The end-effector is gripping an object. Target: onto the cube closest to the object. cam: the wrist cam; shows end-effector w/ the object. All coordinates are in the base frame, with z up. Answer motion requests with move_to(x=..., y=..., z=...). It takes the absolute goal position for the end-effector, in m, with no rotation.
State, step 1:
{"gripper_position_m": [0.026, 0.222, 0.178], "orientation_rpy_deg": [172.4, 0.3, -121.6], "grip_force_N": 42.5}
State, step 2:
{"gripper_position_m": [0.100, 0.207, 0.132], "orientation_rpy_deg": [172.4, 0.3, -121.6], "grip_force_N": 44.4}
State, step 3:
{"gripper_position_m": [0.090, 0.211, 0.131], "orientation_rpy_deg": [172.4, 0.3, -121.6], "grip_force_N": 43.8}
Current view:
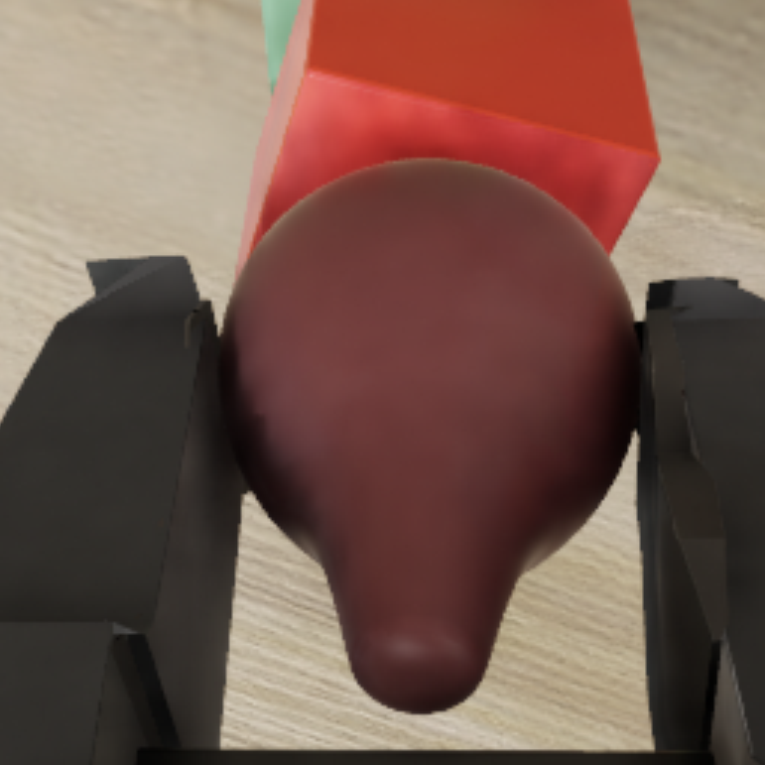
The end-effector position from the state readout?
[0.090, 0.211, 0.131]
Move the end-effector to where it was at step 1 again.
move_to(x=0.026, y=0.222, z=0.178)
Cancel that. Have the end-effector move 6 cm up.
move_to(x=0.090, y=0.211, z=0.191)
